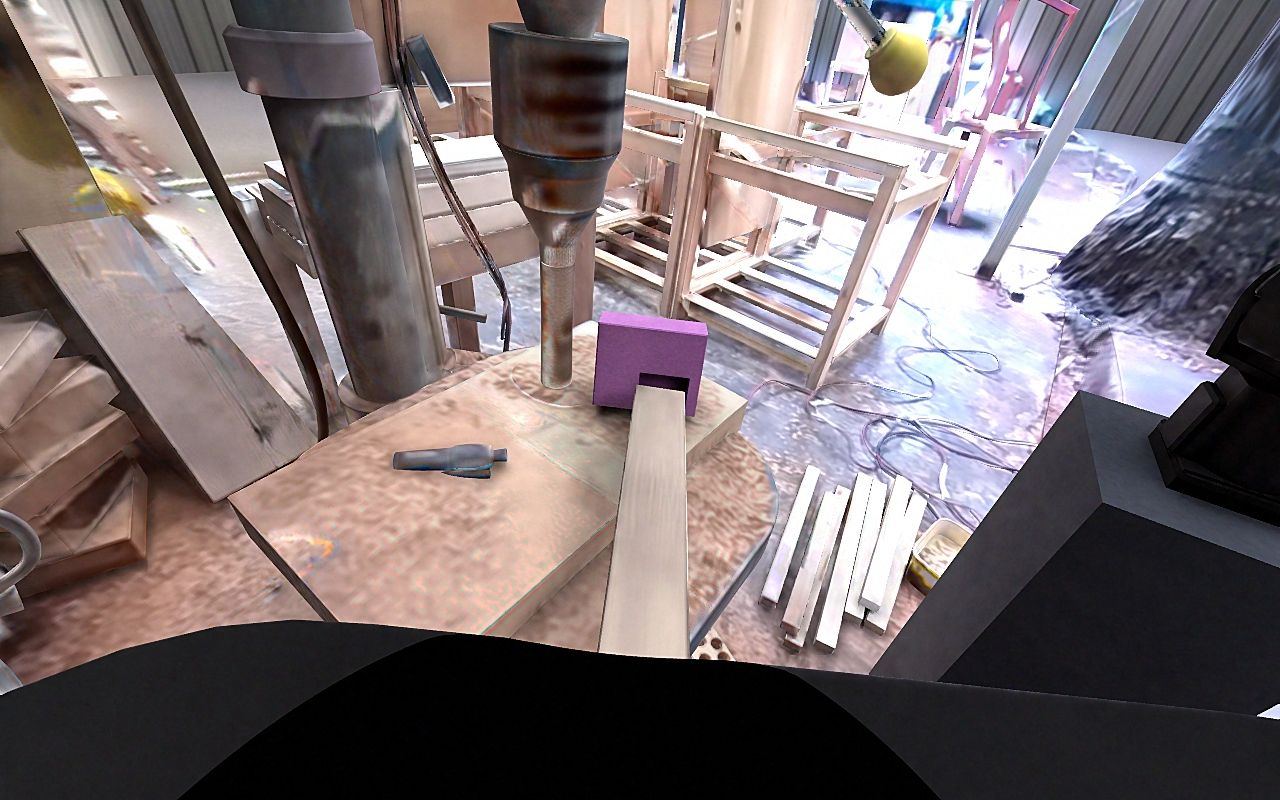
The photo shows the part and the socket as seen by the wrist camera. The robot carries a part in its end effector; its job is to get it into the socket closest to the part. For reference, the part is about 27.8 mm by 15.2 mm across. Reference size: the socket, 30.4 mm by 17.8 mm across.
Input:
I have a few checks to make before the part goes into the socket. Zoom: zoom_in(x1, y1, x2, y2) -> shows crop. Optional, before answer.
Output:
zoom_in(530, 310, 740, 520)
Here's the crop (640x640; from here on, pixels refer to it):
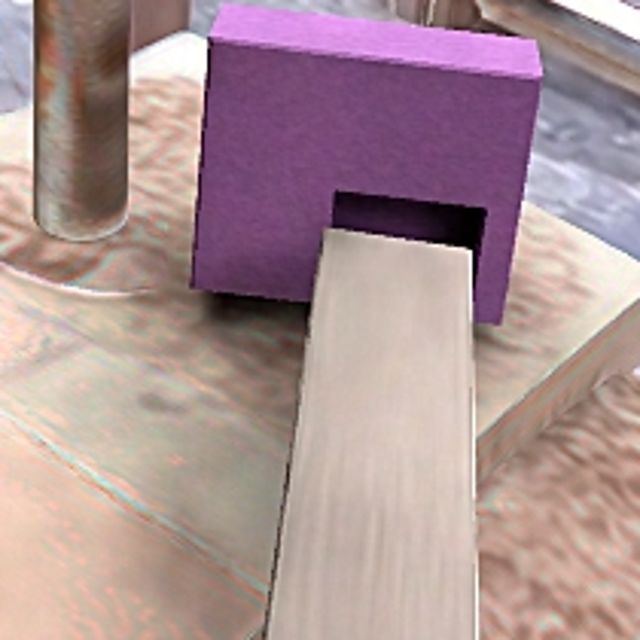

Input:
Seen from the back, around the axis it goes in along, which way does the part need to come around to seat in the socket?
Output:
Counterclockwise

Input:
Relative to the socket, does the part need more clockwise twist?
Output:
No.

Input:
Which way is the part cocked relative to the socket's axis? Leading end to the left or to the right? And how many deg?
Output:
0 degrees

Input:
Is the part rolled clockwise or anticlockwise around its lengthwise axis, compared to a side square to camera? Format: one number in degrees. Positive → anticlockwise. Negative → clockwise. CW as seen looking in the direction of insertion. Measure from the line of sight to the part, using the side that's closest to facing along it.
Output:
-6

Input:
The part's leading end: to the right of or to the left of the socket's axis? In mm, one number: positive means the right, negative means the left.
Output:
-2.3

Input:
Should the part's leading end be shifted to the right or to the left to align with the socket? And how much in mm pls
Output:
right, 2.3 mm

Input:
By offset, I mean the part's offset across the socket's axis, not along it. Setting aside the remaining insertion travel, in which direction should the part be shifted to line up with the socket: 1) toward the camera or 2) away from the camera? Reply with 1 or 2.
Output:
2

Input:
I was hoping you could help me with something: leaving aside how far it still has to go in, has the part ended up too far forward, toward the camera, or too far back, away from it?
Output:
forward

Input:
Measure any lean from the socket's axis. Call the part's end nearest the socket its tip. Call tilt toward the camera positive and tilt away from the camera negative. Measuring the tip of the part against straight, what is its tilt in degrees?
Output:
+6°

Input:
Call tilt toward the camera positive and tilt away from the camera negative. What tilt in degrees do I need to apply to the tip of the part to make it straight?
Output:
-6°

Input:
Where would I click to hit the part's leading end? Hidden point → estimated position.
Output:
(391, 271)

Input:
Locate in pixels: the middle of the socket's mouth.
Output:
(405, 240)

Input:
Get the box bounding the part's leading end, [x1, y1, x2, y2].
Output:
[312, 225, 472, 316]

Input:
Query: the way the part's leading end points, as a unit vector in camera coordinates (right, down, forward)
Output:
[0.06, -0.51, 0.86]

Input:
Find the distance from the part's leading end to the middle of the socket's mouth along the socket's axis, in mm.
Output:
21.3 mm

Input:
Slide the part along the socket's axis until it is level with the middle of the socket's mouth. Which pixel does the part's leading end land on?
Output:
(393, 226)

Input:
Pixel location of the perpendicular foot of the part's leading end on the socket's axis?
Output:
(403, 286)

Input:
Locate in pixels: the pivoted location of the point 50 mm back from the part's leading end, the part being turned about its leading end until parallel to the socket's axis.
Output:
(383, 404)
